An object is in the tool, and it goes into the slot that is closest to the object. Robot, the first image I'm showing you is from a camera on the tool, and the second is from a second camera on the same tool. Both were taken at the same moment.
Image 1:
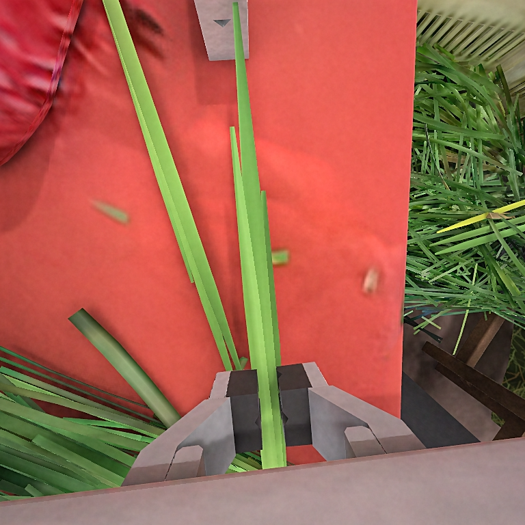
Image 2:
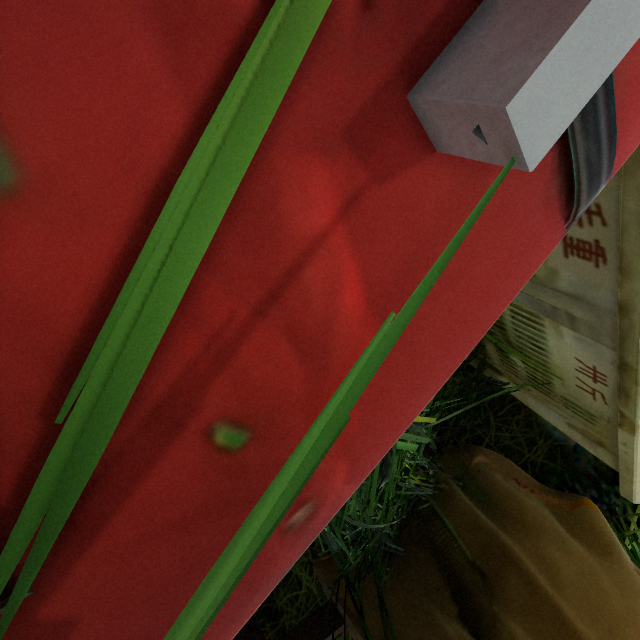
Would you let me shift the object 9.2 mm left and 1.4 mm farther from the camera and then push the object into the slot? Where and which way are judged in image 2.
Not yet. Swing the object's tail end 3 deg left and 3 deg farther from the camera, pivoting on its leading end. Then make that move, and slide it straight in.
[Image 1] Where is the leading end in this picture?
(235, 2)
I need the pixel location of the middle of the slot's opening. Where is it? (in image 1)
(222, 23)
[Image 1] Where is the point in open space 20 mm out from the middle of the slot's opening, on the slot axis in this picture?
(228, 81)
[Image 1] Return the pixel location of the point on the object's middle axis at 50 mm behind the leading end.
(247, 151)
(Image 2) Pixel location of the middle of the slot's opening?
(477, 133)
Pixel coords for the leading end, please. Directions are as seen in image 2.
(513, 158)
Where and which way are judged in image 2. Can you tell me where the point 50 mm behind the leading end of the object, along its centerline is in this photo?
(376, 353)
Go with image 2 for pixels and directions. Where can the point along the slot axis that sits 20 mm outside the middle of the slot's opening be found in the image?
(419, 206)
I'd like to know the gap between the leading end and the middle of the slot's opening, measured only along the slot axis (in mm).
0.5 mm
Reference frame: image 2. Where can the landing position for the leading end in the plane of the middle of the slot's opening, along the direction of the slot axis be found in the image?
(514, 156)
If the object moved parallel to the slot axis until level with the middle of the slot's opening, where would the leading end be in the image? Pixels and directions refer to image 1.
(235, 1)
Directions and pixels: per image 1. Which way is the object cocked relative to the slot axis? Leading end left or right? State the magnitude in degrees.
0 deg
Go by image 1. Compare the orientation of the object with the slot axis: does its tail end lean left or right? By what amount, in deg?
0 deg
